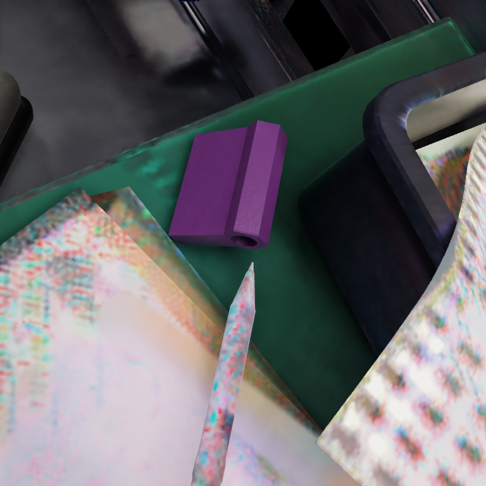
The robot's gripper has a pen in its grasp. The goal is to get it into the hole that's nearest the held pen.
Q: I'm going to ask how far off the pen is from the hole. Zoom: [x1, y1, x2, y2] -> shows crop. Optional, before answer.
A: [160, 190, 320, 350]
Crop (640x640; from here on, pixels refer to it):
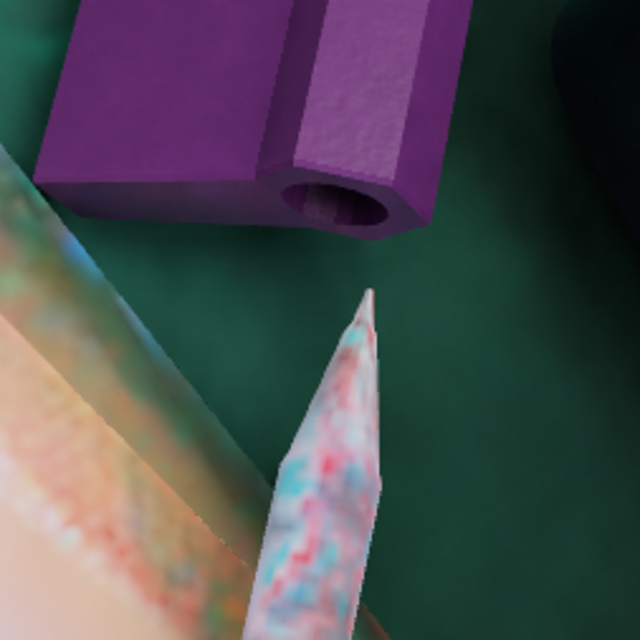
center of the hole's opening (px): (335, 205)

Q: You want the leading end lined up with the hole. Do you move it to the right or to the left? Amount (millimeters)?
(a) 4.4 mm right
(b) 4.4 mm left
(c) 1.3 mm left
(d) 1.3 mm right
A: b

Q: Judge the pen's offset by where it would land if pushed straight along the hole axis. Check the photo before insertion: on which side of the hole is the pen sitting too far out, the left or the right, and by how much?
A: The right, 4.4 mm
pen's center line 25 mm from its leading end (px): (309, 585)
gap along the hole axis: 7.9 mm
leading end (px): (369, 290)
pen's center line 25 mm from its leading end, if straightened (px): (311, 585)
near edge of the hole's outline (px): (338, 185)
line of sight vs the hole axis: 69.8 degrees
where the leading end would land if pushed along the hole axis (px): (386, 204)

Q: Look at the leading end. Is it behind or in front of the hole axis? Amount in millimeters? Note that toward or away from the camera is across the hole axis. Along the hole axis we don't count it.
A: in front, 2.7 mm

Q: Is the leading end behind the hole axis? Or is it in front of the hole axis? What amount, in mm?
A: in front, 2.7 mm
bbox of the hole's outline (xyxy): [282, 183, 388, 226]
